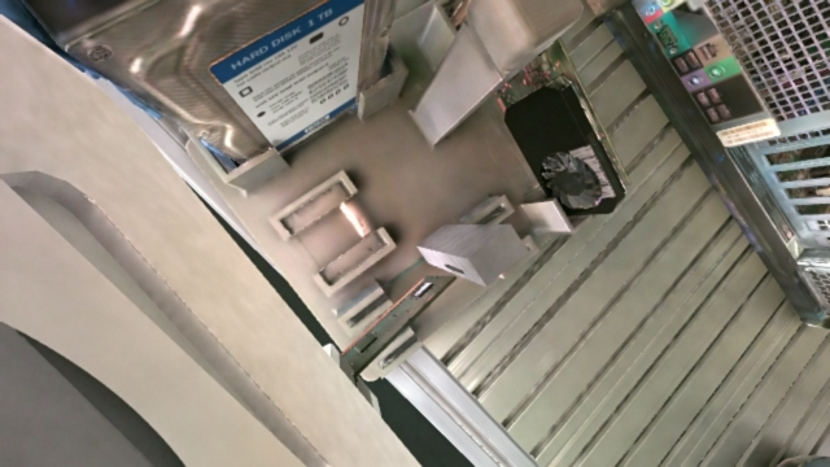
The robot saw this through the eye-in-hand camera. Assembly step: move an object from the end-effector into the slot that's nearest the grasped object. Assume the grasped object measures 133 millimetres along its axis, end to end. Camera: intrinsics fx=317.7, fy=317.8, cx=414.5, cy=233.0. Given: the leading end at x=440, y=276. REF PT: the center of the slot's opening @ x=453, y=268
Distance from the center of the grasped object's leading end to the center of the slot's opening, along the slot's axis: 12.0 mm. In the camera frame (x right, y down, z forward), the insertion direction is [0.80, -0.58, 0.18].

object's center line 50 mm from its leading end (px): x=363, y=348
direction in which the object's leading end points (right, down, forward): [0.71, -0.58, 0.40]
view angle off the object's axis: 68°
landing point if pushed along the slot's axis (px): x=458, y=262
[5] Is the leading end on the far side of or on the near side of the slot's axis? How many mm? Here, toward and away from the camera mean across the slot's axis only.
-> Can't tell exactly from this view: probably between 28 mm to the near side and 13 mm to the near side. I'd look again from closer, or from another side.
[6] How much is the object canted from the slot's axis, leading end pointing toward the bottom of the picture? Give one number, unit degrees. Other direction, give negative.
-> -5
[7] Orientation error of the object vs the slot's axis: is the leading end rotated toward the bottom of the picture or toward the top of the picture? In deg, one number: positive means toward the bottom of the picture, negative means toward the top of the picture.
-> -5
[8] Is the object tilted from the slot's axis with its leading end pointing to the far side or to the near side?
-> far side
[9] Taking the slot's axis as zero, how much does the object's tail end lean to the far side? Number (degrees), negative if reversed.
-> -13
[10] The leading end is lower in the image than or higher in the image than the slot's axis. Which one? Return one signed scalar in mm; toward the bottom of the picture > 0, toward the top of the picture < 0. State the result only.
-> -1
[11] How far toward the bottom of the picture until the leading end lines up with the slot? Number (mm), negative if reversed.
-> 1
